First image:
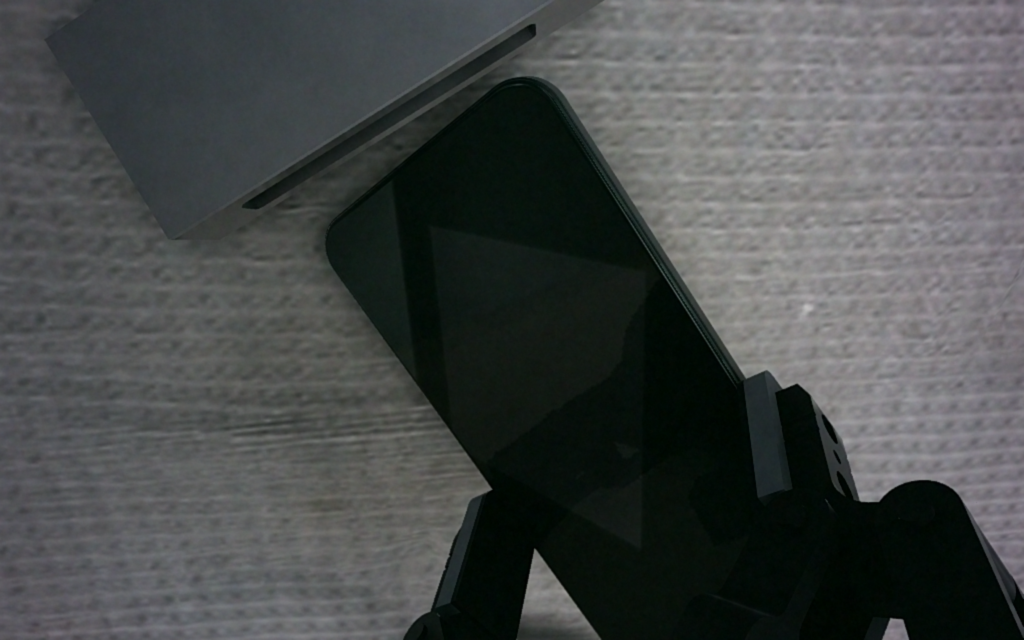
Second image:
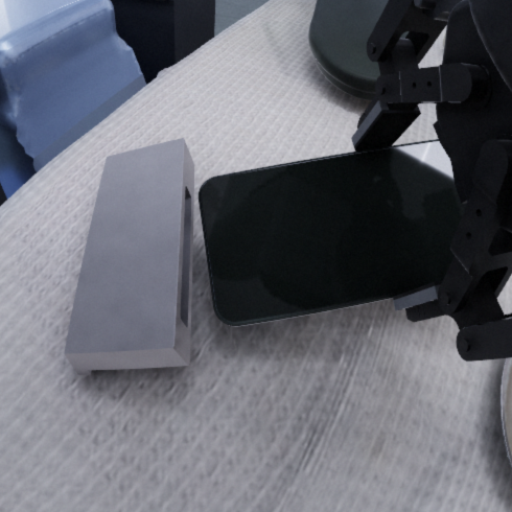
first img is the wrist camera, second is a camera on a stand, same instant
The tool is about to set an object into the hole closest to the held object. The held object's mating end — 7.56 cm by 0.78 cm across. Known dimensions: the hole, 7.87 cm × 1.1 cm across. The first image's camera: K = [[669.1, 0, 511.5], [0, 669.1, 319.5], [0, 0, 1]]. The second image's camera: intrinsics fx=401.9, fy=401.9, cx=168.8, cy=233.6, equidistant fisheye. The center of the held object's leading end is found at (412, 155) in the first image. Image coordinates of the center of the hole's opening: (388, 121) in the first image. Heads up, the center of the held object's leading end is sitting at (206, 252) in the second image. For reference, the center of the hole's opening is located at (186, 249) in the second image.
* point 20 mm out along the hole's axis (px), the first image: (432, 196)
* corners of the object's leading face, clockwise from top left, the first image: (319, 228), (510, 71), (521, 69), (335, 221)
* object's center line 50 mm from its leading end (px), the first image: (530, 324)
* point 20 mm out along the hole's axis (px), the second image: (227, 242)
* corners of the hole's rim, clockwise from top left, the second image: (185, 183), (191, 197), (187, 328), (180, 318)
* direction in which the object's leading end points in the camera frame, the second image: [-0.97, 0.17, 0.18]
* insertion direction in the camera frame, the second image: [-0.94, 0.16, 0.29]
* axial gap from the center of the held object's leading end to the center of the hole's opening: 8.4 mm
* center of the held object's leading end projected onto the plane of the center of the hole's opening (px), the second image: (189, 254)
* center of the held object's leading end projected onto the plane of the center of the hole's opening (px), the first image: (394, 124)
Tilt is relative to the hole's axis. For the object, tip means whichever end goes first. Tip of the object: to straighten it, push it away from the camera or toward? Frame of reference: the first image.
Away
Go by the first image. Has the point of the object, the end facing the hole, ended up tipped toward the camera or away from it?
Toward the camera
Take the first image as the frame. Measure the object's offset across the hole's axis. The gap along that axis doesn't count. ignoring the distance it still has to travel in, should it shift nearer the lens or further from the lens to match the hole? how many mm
nearer the lens, 4.9 mm
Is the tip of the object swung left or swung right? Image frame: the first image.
It's swung left.
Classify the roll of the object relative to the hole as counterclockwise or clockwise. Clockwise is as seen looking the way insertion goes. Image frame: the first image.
counterclockwise
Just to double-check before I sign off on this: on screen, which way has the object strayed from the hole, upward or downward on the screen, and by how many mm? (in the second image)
Downward, 2.8 mm
